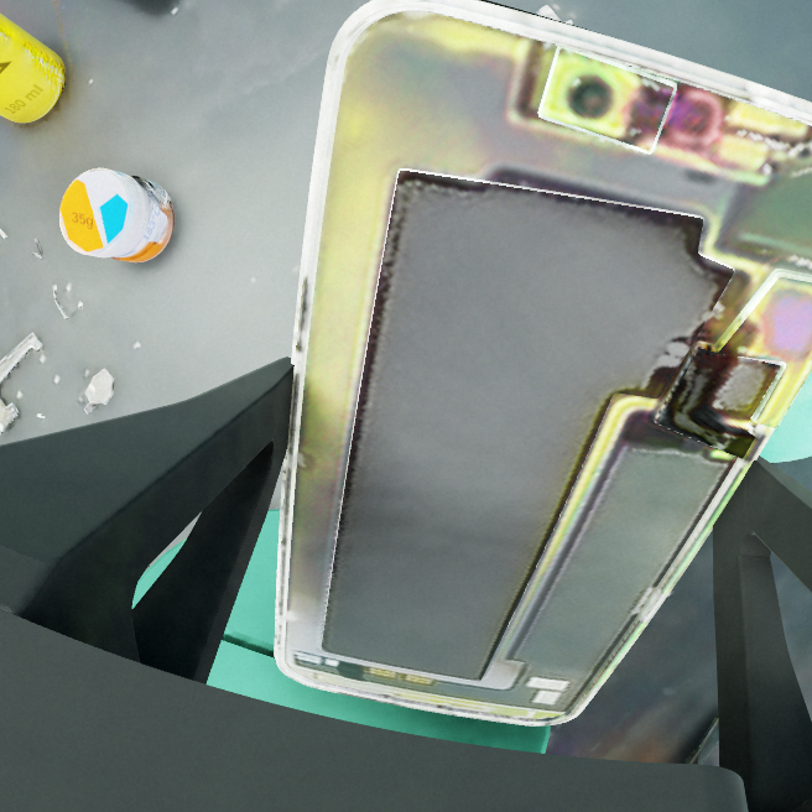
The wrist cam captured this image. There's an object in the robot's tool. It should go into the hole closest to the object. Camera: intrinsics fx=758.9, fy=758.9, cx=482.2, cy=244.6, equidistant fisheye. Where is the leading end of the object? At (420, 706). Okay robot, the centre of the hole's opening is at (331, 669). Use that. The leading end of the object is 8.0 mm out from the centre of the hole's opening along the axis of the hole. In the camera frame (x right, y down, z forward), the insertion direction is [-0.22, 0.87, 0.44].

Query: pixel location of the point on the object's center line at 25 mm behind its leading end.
(439, 664)

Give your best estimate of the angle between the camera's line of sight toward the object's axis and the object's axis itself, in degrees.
26.1

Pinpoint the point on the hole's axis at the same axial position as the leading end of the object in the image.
(334, 655)

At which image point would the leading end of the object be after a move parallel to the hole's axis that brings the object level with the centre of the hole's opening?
(415, 719)

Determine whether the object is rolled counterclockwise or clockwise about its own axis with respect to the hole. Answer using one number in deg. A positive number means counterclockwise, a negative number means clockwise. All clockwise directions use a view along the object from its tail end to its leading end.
5.0

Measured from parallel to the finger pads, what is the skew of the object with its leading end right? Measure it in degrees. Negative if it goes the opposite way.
-1.2

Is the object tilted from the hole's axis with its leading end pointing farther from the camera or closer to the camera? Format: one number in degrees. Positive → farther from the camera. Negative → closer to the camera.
3.5

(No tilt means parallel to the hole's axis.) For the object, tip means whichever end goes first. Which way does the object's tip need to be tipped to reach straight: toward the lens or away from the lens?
Toward the lens, by 3.5°.

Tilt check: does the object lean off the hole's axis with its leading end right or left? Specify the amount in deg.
1.2 deg left

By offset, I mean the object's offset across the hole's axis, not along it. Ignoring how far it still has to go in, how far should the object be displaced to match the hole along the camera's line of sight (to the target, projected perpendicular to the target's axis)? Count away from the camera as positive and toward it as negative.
+8.8 mm

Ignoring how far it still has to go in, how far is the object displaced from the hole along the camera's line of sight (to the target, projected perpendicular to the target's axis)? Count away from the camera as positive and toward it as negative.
-8.8 mm

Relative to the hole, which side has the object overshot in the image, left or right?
Right

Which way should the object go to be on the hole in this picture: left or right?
left
